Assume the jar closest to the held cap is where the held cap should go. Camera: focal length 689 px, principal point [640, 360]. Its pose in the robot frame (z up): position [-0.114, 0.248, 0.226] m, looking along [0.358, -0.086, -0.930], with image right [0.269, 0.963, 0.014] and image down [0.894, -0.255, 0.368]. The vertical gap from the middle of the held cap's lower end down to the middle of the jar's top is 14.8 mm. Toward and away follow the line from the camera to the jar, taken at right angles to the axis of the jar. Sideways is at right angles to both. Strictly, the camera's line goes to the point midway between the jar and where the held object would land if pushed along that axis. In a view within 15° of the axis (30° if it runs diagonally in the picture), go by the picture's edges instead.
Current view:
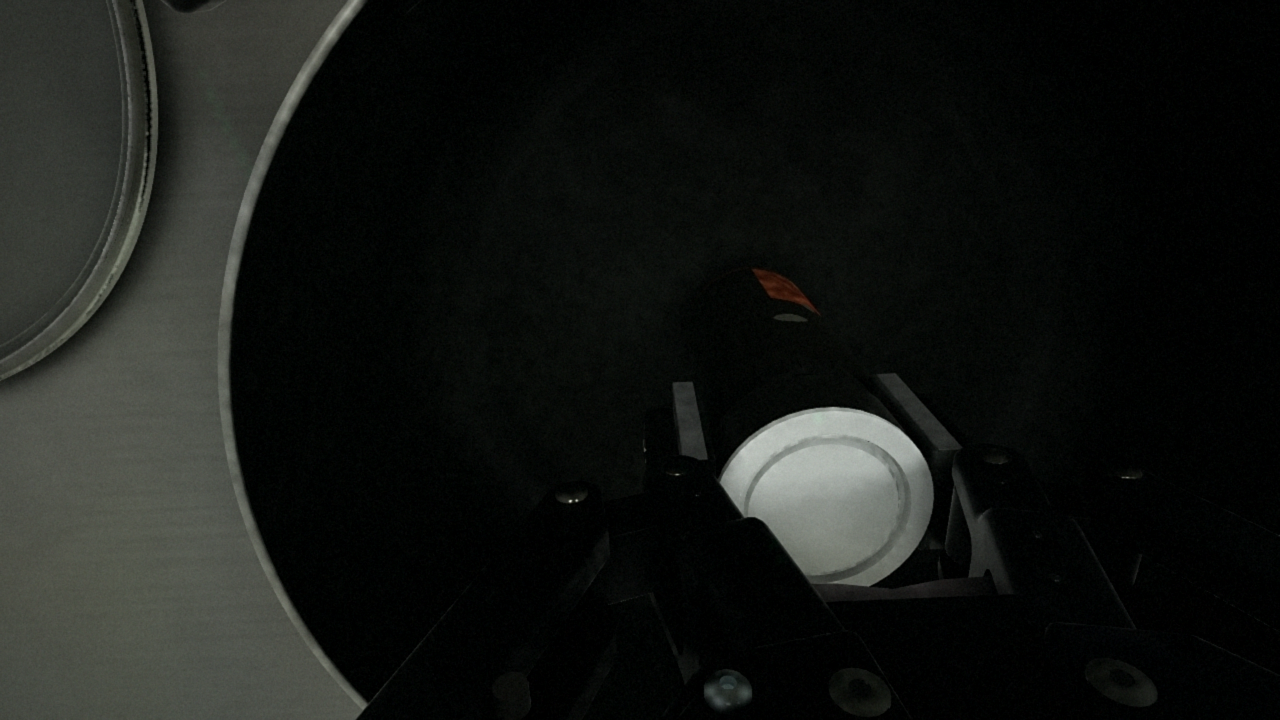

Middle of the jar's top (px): [803, 438]
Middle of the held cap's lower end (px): [802, 465]
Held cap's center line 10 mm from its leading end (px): [814, 491]
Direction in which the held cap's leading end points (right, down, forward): [-0.02, -0.36, 0.93]

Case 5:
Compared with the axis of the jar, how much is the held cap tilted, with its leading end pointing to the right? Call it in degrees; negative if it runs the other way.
0

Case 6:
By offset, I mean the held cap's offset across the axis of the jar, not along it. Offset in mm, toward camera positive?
3.3 mm

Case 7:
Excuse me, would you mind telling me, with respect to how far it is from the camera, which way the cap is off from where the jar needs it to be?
Too near the camera

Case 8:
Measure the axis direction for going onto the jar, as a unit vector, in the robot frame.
[0.00, 0.00, -1.00]

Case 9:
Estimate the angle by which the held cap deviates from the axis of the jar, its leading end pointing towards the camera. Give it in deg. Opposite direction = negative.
0

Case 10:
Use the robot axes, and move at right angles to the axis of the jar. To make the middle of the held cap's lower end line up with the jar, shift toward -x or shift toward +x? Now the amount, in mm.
2.6 mm +x

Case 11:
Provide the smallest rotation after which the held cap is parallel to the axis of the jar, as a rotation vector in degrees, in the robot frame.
[0, 0, 0]

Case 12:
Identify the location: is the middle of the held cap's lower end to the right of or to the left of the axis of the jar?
Left

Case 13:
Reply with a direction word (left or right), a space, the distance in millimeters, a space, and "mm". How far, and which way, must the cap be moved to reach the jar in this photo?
right 2.9 mm
